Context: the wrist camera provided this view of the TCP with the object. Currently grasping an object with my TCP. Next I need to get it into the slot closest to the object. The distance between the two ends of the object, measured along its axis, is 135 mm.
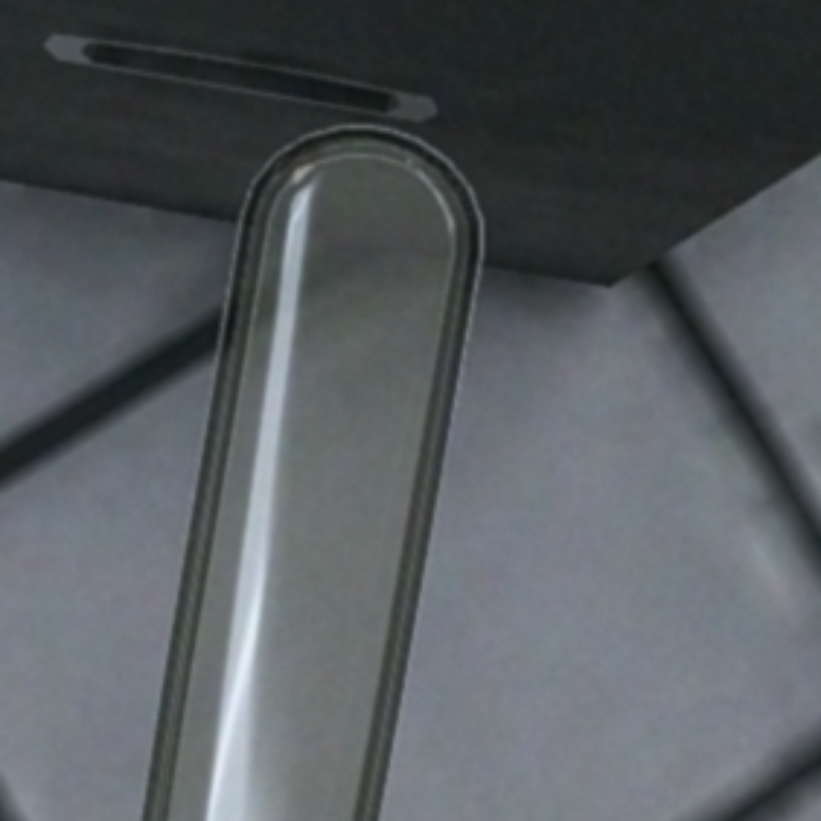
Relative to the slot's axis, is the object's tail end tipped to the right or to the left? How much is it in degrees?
0°
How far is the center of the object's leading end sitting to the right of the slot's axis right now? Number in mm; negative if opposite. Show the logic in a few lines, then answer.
Leading end at [380, 127], slot at [241, 76]
Gap along the axis ≈ 0.4 mm
Pushed straight in, it lands at [381, 118]
Its miss has a component of 145.0 px to the right
Scale that way ≈ 23.76 px/mm
Offset = 145.0 / 23.76 = 6.1 mm
Final answer: 6.1
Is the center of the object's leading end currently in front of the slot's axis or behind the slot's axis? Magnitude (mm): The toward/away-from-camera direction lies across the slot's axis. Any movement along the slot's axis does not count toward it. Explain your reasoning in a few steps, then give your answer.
Leading end at [380, 127], slot at [241, 76]
Gap along the axis ≈ 0.4 mm
Pushed straight in, it lands at [381, 118]
Its miss has a component of 19.1 px away from the viewer
Scale that way ≈ 5.41 px/mm
Offset = 19.1 / 5.41 = 3.5 mm
Final answer: behind, 3.5 mm
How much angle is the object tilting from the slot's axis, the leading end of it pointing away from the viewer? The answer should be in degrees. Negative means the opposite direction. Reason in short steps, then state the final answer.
If it were straight, the object would be seen about 77° from end-on
It's seen about 88° from end-on
Its tail end leans 88 - 77 = 11° away from the viewer, so its leading end points toward the viewer
Final answer: -11
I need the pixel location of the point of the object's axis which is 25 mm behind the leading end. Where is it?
[283, 696]
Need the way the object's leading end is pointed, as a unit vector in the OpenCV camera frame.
[0.16, -0.98, -0.06]
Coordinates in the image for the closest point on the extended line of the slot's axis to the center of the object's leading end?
[239, 86]
